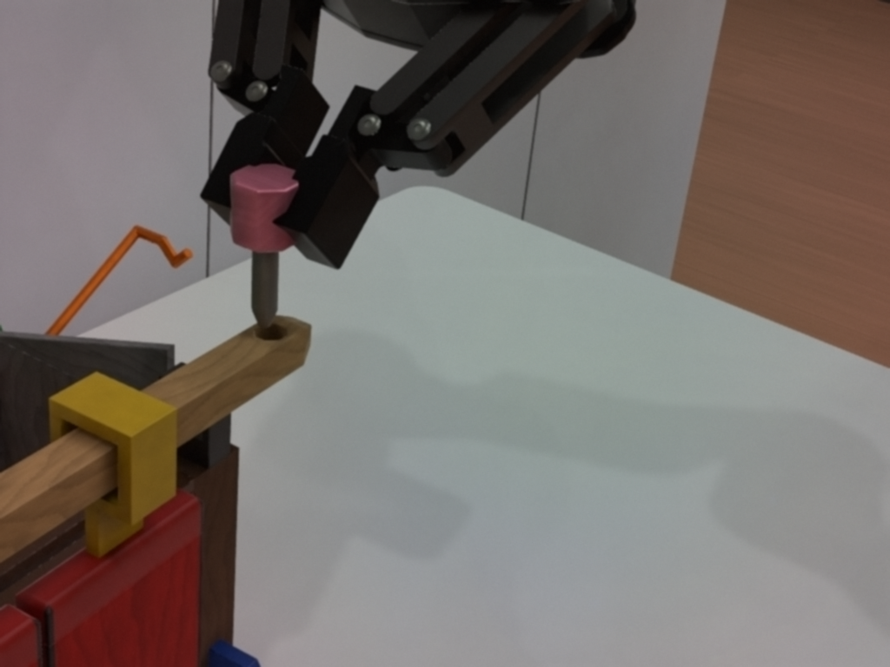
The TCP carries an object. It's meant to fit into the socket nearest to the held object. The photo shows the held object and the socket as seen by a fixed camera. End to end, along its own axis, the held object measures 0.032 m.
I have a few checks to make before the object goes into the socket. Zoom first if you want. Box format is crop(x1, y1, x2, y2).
crop(180, 210, 380, 410)
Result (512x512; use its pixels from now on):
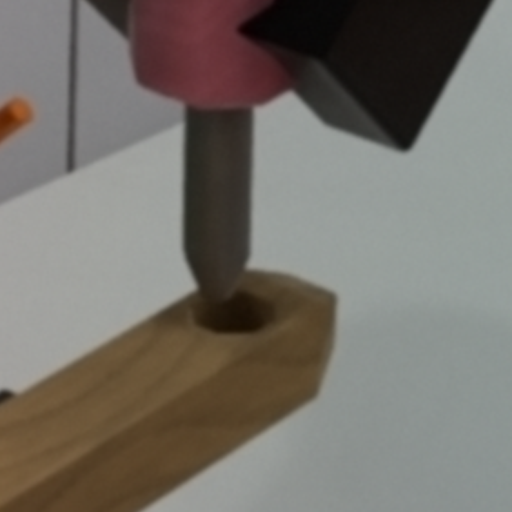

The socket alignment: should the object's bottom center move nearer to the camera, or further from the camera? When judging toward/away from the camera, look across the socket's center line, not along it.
Further

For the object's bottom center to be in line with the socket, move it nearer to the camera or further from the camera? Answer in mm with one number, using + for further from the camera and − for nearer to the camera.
+2.0

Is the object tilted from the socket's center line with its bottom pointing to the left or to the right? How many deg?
Right, 1.0°

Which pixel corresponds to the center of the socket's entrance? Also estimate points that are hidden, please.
[231, 313]

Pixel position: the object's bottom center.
[215, 297]

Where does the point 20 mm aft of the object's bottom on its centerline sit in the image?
[220, 62]

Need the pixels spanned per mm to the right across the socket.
12.9

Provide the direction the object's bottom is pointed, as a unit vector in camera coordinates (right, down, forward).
[-0.08, 0.87, 0.48]

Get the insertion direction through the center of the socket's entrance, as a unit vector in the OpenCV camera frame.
[-0.10, 0.86, 0.50]

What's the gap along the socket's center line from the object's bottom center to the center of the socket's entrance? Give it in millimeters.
2.5 mm

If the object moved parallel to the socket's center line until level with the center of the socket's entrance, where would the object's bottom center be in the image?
[214, 325]

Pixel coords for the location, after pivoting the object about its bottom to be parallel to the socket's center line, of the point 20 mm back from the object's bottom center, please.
[224, 65]

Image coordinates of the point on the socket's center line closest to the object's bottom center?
[232, 285]

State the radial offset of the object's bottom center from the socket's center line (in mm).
2.3 mm
